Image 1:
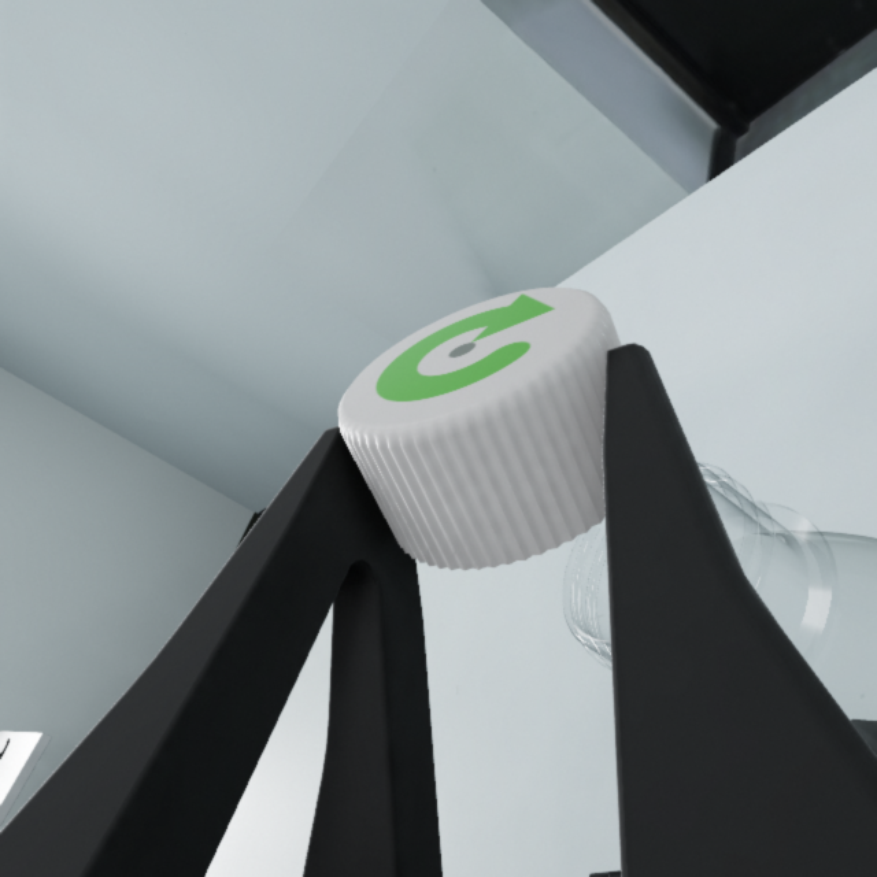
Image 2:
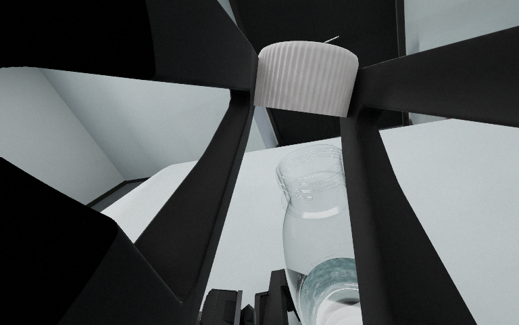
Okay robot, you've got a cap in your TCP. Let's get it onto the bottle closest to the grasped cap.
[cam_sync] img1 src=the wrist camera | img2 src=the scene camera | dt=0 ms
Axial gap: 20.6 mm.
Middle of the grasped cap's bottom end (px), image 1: (519, 477)
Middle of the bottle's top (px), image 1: (634, 549)
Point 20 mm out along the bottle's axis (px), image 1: (517, 469)
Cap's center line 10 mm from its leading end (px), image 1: (487, 404)
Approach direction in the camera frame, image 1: [0.78, 0.52, 0.33]
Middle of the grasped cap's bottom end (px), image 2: (297, 111)
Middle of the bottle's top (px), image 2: (307, 159)
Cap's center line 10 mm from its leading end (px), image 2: (303, 80)
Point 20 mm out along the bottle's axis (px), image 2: (293, 112)
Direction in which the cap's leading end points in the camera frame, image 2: [-0.12, 0.95, 0.28]
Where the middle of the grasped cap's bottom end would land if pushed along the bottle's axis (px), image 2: (311, 161)
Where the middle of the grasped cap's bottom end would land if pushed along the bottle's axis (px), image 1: (643, 562)
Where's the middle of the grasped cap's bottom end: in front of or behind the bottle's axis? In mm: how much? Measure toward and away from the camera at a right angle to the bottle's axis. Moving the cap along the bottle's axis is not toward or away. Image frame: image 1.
3.0 mm in front
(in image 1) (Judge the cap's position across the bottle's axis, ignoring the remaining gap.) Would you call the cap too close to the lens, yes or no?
Yes
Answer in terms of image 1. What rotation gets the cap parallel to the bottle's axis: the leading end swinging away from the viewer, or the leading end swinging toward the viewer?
Toward
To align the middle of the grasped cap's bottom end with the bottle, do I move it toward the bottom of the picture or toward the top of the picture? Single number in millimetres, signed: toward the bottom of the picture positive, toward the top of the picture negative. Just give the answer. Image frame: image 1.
-0.7
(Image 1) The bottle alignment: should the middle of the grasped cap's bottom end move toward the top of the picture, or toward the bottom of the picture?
Up
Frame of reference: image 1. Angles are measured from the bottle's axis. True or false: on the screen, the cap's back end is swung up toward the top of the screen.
True
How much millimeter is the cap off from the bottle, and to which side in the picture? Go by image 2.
1.3 mm to the right
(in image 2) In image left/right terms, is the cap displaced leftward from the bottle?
No
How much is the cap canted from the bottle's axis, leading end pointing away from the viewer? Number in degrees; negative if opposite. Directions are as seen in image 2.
-13
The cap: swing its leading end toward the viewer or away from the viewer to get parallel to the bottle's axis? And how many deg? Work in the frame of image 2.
13° away
